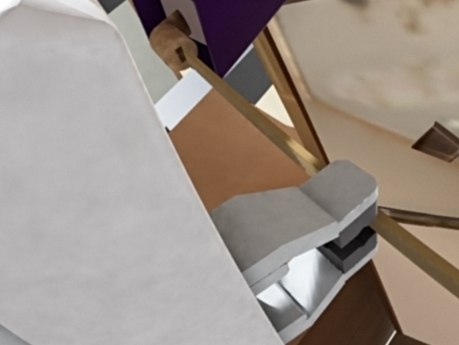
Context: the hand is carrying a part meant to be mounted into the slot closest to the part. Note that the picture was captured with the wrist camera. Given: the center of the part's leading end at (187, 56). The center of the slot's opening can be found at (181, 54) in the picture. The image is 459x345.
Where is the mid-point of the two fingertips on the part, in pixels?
(366, 202)
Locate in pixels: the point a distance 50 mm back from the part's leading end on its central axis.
(224, 89)
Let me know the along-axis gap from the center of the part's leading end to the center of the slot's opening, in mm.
12.0 mm
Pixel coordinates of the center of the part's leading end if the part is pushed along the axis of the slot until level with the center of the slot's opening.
(180, 50)
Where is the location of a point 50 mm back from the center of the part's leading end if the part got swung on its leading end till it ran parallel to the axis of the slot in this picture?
(224, 88)
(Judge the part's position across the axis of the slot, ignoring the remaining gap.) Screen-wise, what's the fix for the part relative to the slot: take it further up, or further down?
Take it further down on the screen.
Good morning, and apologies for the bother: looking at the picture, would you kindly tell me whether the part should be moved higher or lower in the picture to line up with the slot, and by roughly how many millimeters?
Lower, by 2.9 mm
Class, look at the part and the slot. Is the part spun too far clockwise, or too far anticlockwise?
clockwise
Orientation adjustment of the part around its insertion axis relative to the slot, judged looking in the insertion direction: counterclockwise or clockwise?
counterclockwise
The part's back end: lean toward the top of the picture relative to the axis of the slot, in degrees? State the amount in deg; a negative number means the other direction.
-1
